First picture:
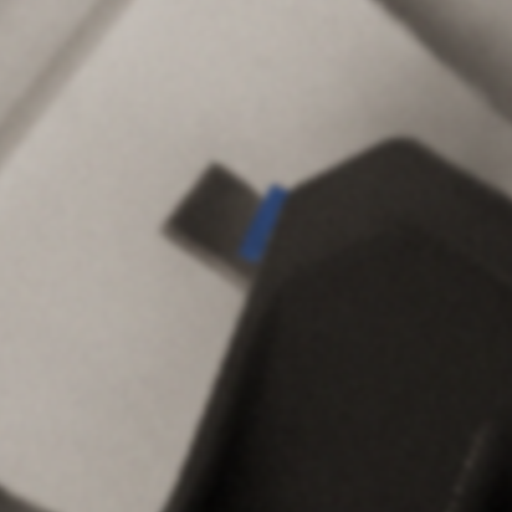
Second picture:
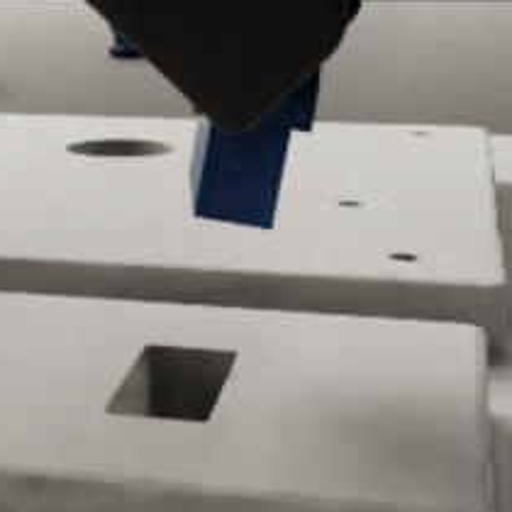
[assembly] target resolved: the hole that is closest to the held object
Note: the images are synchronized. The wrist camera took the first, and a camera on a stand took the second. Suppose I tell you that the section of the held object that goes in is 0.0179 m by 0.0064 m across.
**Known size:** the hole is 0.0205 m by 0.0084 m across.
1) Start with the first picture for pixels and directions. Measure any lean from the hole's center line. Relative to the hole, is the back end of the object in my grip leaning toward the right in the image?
Yes

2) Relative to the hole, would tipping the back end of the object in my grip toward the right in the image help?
No

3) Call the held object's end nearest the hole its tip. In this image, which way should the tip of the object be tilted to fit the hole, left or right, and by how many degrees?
Right, 6 degrees

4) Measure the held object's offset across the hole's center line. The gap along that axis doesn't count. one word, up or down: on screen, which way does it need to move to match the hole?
down

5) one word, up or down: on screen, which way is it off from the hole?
up

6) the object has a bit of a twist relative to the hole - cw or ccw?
ccw

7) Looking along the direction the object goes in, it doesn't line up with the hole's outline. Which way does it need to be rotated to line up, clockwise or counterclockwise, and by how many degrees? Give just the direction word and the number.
clockwise 10

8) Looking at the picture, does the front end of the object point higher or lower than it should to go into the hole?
lower
